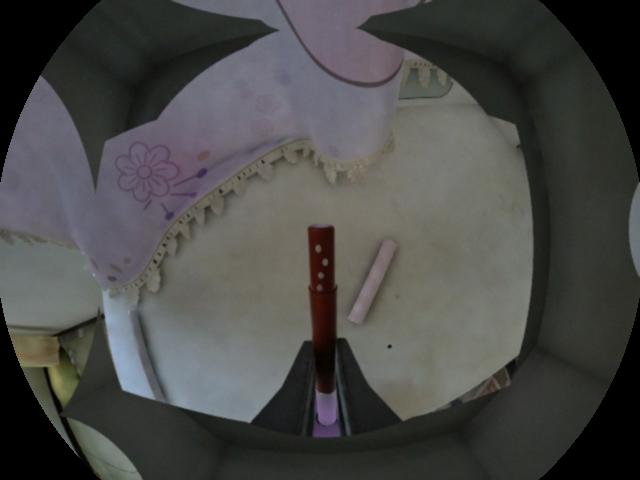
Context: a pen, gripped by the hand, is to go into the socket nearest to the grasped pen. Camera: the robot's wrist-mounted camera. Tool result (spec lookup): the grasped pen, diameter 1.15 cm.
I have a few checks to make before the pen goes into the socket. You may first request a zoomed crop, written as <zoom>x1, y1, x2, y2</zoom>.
<zoom>280, 360, 380, 460</zoom>
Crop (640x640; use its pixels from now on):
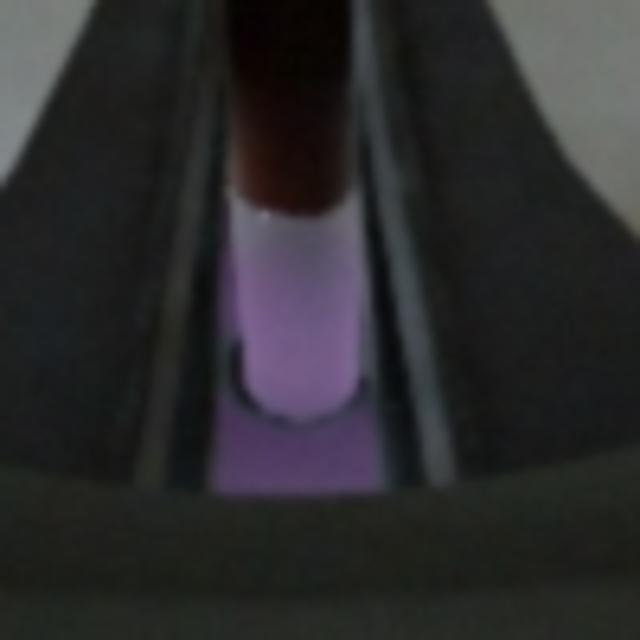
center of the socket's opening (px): (299, 363)
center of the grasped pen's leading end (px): (301, 377)
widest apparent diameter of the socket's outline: 143 px
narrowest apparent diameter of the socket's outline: 114 px
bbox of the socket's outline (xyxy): [227, 306, 371, 421]
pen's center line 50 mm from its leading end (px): (293, 106)
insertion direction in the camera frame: [0.04, 0.95, 0.30]
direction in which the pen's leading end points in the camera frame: [0.03, 0.96, 0.29]
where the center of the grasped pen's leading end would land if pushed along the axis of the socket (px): (301, 378)
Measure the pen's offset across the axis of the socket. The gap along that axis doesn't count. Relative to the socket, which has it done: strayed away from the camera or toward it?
toward
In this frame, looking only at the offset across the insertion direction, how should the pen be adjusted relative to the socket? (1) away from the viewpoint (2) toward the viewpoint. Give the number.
1
